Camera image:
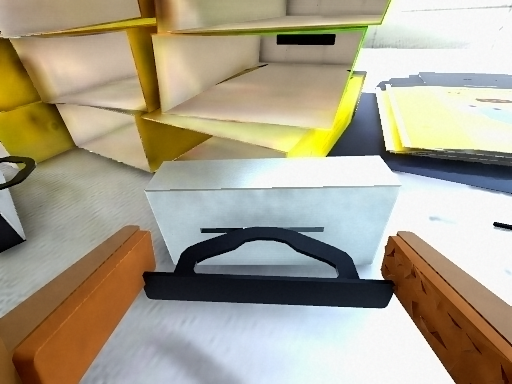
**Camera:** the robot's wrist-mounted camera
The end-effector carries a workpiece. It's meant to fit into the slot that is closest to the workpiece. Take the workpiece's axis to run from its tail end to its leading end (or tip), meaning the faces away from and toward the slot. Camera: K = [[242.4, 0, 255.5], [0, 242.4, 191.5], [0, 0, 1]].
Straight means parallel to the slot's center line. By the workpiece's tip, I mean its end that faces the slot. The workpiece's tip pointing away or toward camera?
away
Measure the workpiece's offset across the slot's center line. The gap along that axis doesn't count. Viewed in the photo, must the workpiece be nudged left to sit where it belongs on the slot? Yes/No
Yes
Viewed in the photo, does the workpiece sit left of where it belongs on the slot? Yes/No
No
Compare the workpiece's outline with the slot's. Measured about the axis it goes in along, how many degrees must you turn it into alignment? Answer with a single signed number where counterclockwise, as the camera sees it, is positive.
+2 degrees
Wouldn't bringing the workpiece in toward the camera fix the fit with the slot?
No
